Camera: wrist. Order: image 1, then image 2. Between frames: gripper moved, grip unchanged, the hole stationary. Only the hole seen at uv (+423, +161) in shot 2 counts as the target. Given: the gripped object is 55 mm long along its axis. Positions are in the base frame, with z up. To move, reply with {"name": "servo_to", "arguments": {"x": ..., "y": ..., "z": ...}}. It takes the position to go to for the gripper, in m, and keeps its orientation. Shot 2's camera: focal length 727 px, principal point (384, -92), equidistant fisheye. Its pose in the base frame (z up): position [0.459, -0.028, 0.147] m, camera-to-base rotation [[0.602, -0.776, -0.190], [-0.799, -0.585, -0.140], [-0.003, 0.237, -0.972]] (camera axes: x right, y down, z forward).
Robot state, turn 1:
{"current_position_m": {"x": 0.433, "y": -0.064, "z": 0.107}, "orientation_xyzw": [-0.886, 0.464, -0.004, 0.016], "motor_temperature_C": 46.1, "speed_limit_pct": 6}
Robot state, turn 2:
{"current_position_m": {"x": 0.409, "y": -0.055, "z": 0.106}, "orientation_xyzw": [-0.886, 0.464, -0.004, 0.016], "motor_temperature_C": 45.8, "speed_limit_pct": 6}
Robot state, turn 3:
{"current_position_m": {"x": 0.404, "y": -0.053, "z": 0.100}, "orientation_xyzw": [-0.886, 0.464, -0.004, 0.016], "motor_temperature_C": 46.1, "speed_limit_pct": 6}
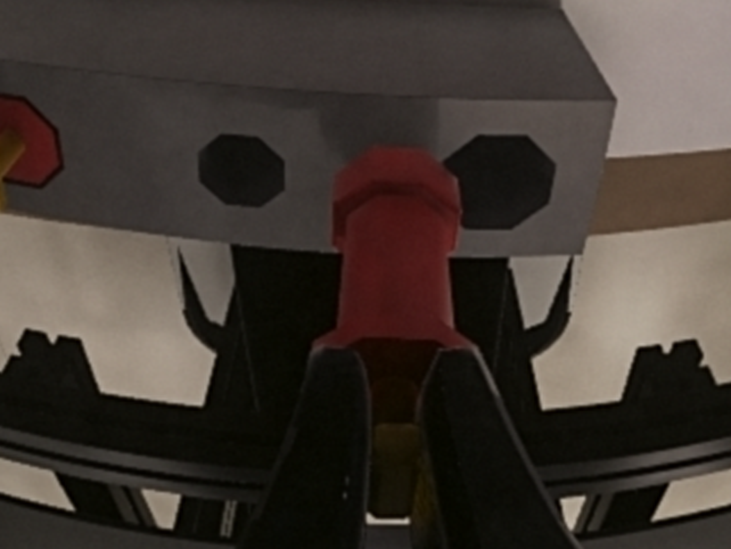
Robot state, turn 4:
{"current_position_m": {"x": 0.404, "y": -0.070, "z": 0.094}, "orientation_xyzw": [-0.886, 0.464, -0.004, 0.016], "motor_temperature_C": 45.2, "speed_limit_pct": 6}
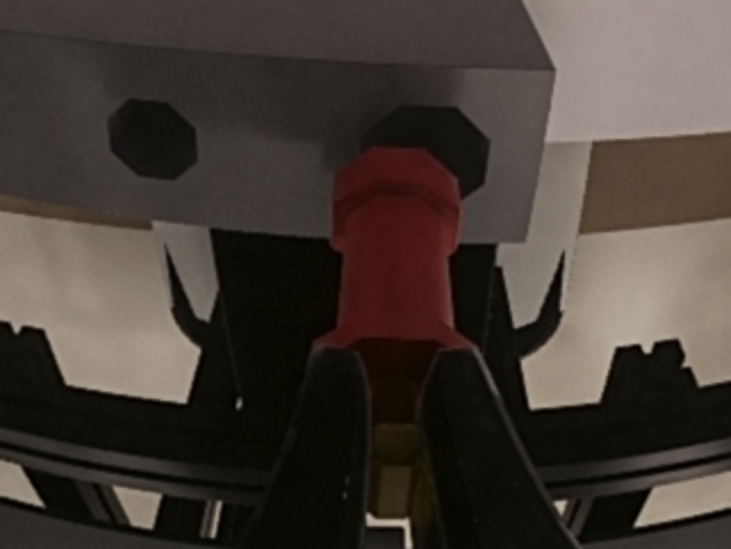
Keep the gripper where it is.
{"name": "servo_to", "arguments": {"x": 0.404, "y": -0.070, "z": 0.094}}
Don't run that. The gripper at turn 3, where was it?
{"x": 0.404, "y": -0.053, "z": 0.100}
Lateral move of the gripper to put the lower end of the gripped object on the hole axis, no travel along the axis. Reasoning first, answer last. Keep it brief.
Now at {"x": 0.404, "y": -0.070, "z": 0.094}
Move by {"x": 0.004, "y": -0.003, "z": 0.000}
x: 0.404 + 0.004 = 0.408
y: -0.070 - 0.003 = -0.073
z: 0.094 + 0.000 = 0.094
Answer: {"name": "servo_to", "arguments": {"x": 0.408, "y": -0.073, "z": 0.094}}
